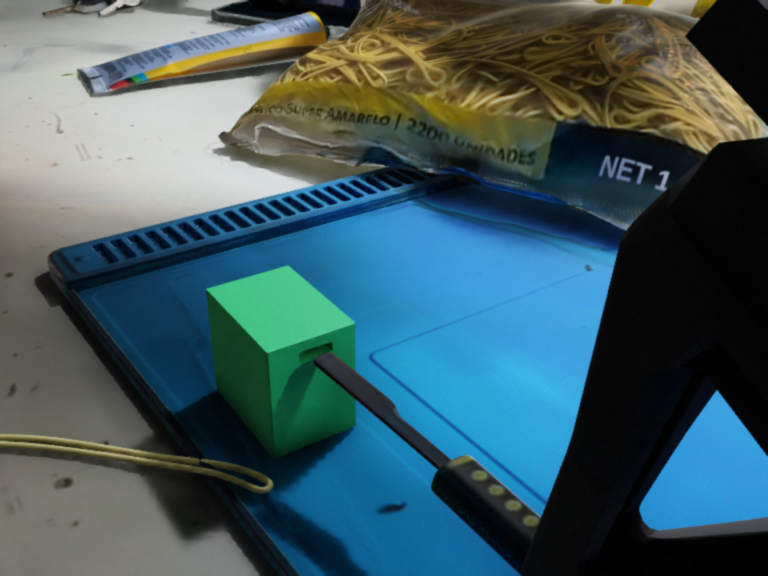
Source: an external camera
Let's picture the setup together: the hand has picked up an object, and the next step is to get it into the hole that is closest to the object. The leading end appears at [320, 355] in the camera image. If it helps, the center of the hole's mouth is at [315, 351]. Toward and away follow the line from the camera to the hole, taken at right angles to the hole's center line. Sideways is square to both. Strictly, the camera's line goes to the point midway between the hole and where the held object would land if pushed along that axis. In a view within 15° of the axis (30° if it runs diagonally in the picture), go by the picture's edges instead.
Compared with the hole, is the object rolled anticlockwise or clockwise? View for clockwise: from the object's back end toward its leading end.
clockwise
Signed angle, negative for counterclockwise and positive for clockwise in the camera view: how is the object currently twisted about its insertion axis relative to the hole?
11°
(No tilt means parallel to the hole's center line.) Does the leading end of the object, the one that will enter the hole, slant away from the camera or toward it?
toward
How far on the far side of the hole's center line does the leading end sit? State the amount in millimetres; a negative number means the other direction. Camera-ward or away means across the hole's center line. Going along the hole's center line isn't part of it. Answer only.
-0.4
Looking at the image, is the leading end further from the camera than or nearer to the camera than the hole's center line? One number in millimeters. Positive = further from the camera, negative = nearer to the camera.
-0.4
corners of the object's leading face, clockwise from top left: [310, 356], [330, 350], [329, 354], [309, 359]
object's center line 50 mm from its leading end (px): [469, 489]
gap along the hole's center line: 2.3 mm
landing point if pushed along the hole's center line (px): [315, 350]
